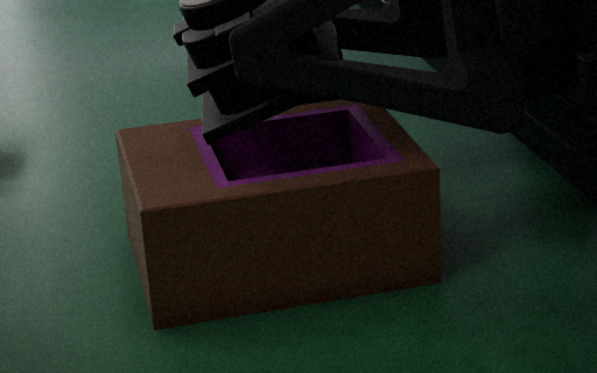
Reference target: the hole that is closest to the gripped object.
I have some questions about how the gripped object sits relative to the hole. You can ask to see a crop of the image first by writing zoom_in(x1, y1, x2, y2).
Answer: zoom_in(160, 0, 500, 340)
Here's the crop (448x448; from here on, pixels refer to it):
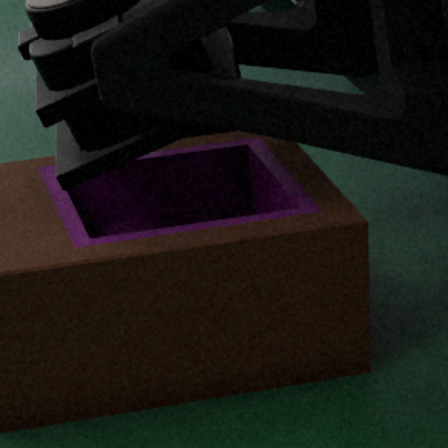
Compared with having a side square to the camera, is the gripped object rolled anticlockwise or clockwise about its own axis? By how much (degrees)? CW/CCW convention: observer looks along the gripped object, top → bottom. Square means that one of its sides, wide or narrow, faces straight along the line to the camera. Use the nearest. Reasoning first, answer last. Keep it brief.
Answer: Across its bottom, its midline runs from (62, 152) to (240, 72)
Square to the camera, that would run from (63, 157) to (238, 68)
So it's rolled about 8° clockwise
Answer: Clockwise, 8°
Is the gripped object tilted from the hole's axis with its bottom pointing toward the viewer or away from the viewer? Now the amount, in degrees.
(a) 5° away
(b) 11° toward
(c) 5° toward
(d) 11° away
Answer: a
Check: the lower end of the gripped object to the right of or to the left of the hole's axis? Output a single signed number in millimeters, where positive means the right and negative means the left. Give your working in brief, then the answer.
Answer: Bottom at (151, 112), hole at (173, 188)
Gap along the axis ≈ 17.7 mm
Pushed straight in, it lands at (156, 186)
Its miss has a component of 17.3 px to the left
Scale that way ≈ 4.4 px/mm
Offset = 17.3 / 4.4 = 3.9 mm
Answer: -3.9
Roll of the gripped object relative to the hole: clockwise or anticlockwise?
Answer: Clockwise
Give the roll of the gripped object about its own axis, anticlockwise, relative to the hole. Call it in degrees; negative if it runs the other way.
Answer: -10
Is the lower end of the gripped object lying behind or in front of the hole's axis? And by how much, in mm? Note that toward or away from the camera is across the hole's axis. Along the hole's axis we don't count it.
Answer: Behind, 2.0 mm
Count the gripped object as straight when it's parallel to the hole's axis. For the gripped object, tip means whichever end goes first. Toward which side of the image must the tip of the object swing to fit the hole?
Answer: Left
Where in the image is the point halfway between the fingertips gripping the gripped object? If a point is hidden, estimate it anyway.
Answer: (78, 44)
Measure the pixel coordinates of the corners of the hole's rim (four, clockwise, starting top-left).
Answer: (56, 170), (247, 144), (300, 208), (89, 238)
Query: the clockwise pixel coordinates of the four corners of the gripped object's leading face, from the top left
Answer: (62, 116), (232, 39), (250, 108), (63, 192)
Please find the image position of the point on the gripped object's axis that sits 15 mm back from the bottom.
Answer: (122, 56)
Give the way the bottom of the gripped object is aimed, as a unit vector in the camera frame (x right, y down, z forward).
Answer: [0.41, 0.79, 0.45]
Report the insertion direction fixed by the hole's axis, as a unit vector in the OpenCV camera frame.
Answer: [0.06, 0.92, 0.39]
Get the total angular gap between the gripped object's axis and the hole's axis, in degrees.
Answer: 22°
